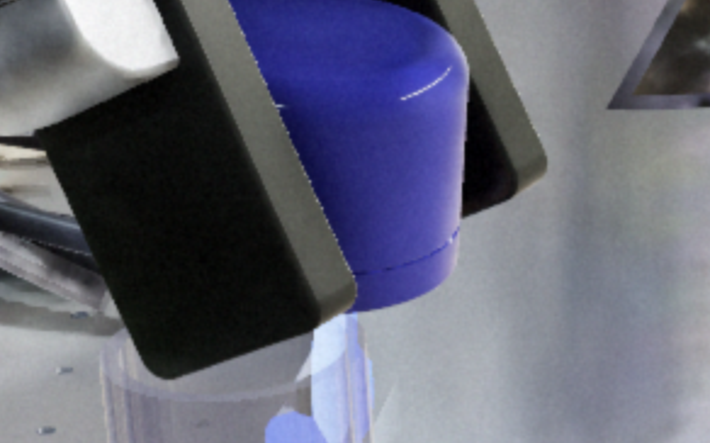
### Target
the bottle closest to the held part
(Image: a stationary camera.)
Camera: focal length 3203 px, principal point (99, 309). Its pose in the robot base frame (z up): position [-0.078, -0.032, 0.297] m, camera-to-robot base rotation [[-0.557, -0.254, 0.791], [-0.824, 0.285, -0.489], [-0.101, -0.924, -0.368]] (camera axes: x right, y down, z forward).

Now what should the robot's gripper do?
Tilt the held part's top 7 degrees to the left and 3 degrees away from the viewer, pivoting on its bottom. Move the held part 6.8 mm to the left and 11.6 mm toward the viewer. Then slide it straight on.
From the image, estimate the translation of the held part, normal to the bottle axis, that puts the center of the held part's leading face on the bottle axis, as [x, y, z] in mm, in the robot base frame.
[-5.6, 12.2, 0.0]
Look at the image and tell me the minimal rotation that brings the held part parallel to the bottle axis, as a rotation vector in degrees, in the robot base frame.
[-4, 7, 0]
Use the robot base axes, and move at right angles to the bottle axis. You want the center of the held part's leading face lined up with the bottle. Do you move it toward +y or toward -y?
+y
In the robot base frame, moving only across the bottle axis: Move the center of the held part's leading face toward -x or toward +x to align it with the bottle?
-x
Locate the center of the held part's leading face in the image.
(295, 249)
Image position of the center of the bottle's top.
(232, 347)
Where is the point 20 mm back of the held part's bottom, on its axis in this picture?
(306, 54)
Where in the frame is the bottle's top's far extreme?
(229, 297)
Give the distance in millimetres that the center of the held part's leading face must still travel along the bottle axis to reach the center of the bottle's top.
4.8 mm
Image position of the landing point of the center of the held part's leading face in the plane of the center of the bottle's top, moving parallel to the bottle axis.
(299, 295)
